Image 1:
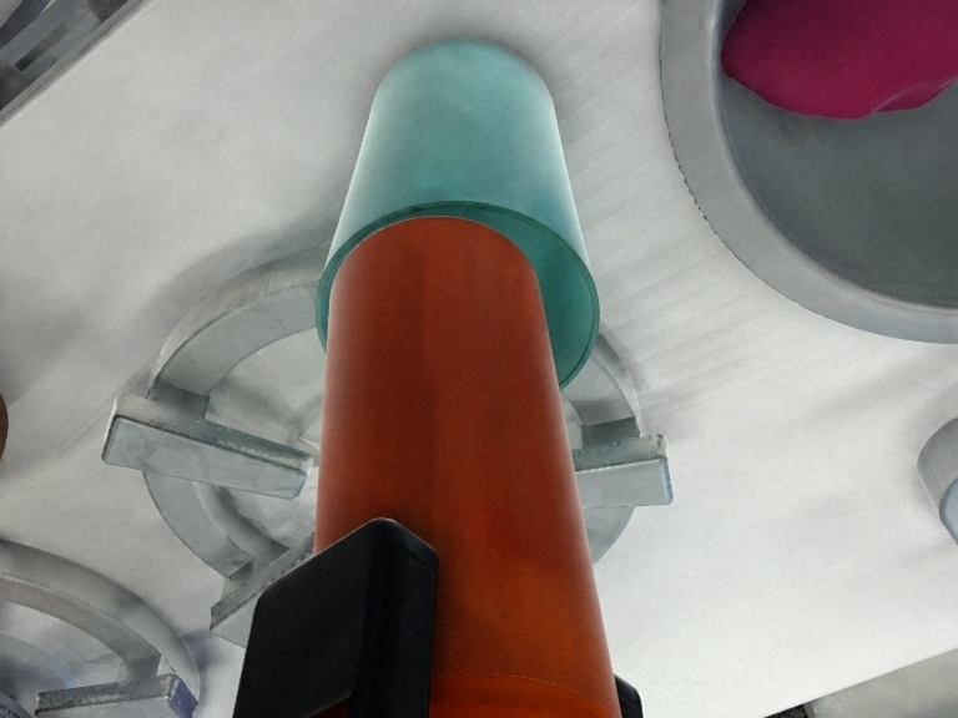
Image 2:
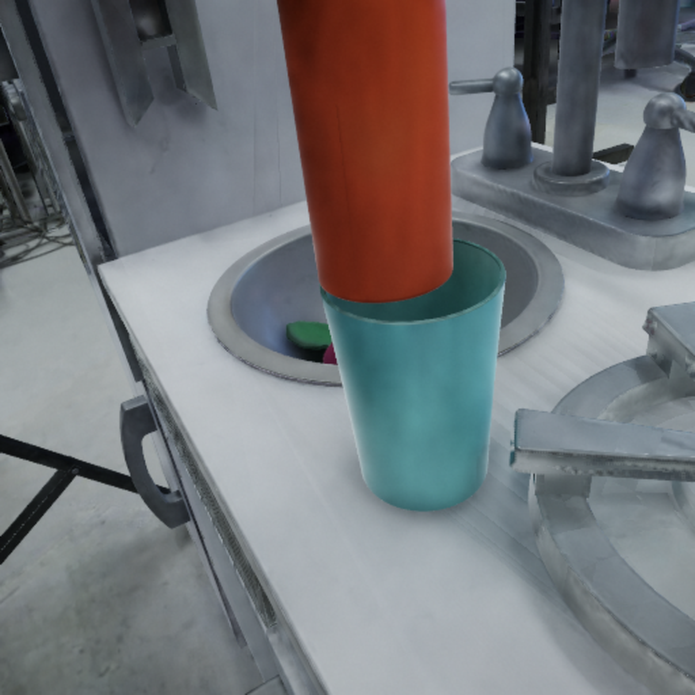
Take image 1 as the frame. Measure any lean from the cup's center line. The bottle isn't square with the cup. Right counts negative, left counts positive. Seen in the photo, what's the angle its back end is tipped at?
-4°
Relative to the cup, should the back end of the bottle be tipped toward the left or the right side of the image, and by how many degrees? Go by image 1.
Toward the left side, 4 degrees
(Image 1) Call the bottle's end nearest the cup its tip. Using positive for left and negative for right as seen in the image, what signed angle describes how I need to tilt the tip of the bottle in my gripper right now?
-4°
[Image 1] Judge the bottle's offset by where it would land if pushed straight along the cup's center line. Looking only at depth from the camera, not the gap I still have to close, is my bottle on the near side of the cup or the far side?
It's on the near side.
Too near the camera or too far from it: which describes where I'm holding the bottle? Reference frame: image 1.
Too near the camera.
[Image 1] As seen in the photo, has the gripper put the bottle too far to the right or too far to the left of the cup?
It has put it too far to the left.
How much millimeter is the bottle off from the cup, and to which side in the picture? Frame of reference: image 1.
3.7 mm to the left
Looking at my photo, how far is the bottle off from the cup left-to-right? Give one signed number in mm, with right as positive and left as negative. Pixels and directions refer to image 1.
-3.7 mm
